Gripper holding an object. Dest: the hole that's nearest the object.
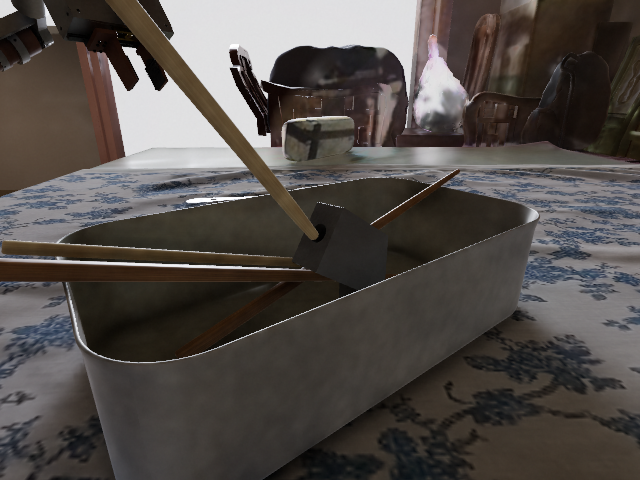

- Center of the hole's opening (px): (318, 233)
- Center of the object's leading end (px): (314, 236)
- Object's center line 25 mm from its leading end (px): (279, 193)
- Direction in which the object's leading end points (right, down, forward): [0.46, 0.57, 0.68]
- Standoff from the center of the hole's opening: 4.9 mm
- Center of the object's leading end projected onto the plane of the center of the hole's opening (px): (323, 241)
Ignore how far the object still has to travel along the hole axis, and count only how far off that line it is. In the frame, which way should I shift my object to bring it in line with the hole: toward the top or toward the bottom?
top
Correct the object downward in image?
No
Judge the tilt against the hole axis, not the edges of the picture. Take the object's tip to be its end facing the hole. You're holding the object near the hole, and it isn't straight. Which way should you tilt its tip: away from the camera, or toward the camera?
toward
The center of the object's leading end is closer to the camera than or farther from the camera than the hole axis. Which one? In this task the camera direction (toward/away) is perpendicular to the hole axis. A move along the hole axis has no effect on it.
Closer
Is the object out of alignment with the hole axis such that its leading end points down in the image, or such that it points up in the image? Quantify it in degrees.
17° down
